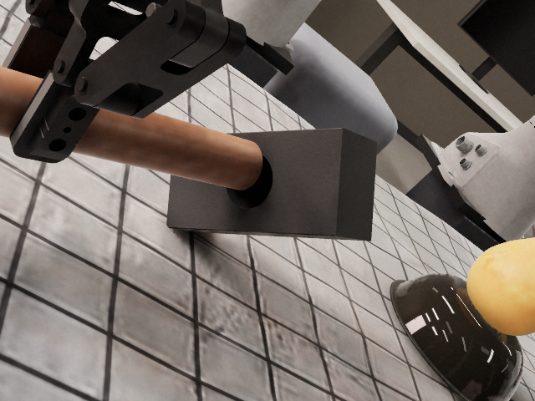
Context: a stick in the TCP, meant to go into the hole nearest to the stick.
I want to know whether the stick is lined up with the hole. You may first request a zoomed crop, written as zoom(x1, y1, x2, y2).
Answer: zoom(90, 70, 290, 270)
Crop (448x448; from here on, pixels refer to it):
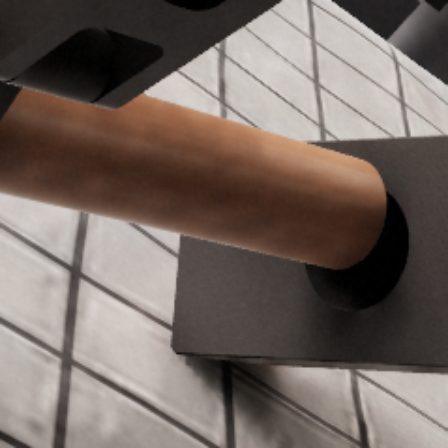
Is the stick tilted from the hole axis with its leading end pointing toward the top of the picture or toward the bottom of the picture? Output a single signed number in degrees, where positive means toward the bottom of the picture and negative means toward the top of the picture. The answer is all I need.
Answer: 1
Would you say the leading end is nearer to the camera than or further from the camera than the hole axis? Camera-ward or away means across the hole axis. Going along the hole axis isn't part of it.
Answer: Further
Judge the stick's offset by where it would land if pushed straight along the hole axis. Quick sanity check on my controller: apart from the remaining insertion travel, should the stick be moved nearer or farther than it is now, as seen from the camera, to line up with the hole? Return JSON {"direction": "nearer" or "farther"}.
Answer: {"direction": "nearer"}
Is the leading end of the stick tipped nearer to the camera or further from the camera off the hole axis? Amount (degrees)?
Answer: 11° nearer
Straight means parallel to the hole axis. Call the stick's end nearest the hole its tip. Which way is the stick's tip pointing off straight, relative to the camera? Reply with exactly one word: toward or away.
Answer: toward
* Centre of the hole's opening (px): x=355, y=246
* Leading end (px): x=348, y=214
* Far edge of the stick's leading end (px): x=311, y=206
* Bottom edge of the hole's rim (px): x=340, y=309
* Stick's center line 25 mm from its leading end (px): x=266, y=192
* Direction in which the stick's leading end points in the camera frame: [0.69, 0.16, 0.71]
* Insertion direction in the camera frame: [0.55, 0.11, 0.83]
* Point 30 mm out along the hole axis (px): x=275, y=228
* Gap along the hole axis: 3.0 mm
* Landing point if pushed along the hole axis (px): x=355, y=216
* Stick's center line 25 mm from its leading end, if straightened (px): x=281, y=197
